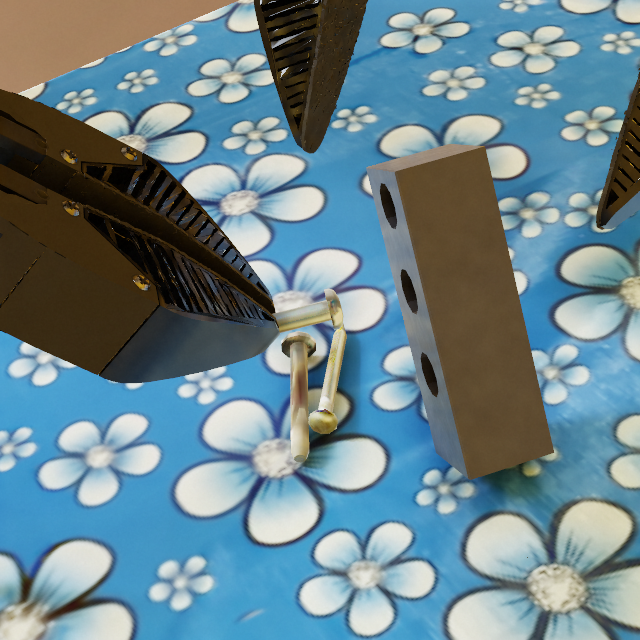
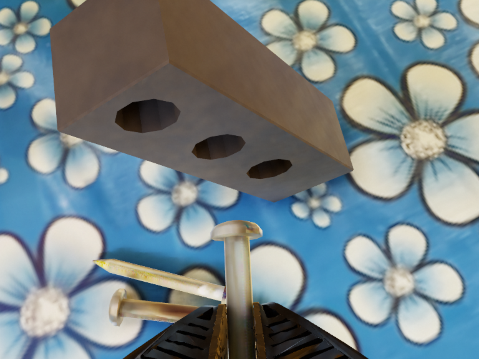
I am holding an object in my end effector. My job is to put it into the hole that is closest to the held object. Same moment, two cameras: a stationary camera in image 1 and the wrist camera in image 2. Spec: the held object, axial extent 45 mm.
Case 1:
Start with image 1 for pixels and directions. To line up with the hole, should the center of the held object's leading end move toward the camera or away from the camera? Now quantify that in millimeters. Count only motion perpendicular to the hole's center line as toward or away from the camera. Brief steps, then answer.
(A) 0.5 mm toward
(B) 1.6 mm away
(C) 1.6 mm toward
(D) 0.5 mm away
Image 1: leading end at x=341, y=306, hole at x=409, y=291
Image 2: leading end at x=235, y=222, hole at x=218, y=147
Let g be the gap along the axis, d the offset away from image 1's camera, and s the offset downward in image 1
s ≈ -1.3 mm
In image 1 it looks 18.9 mm out along the axis: 0.97 g + 0.24 d = 18.9
In image 2 it looks 0.3 mm across the axis (right is positive): -0.73 d + 0.68 s = 0.3
Solving: g = 19.9 mm, d = -1.6 mm
=> B

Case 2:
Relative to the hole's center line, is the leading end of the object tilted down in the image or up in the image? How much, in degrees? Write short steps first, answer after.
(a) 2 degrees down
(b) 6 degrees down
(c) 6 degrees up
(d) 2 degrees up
Leading end at x=341, y=306
10 mm back along its center line: x=305, y=315
If it were straight, that would be at x=306, y=317
The difference has a component of 1.5 px up in the image
At about 3.67 px/mm, that's 1.5 / 3.67 = 0.4 mm
Its tail end leans asin(0.4 / 10) = 2° that way, so its leading end points down in the image
=> a

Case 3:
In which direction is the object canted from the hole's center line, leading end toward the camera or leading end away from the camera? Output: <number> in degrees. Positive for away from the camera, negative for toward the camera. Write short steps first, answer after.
If it were straight, the object would be seen about 79° from end-on
It's seen about 89° from end-on
Its tail end leans 89 - 79 = 10° away from the camera, so its leading end points toward the camera
=> -10
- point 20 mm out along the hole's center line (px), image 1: x=341, y=311
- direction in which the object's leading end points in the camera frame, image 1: [0.97, -0.25, 0.00]
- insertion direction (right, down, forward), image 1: [0.94, -0.28, 0.17]
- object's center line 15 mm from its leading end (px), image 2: x=239, y=290
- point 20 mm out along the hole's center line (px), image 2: x=235, y=225
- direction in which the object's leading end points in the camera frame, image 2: [-0.05, -0.96, 0.28]
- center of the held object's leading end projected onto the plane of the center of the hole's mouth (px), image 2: x=219, y=143
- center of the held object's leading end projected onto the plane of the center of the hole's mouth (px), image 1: x=409, y=286

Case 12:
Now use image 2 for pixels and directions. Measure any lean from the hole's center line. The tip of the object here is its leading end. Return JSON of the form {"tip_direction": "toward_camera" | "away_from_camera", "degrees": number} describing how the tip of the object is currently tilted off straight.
{"tip_direction": "toward_camera", "degrees": 5}
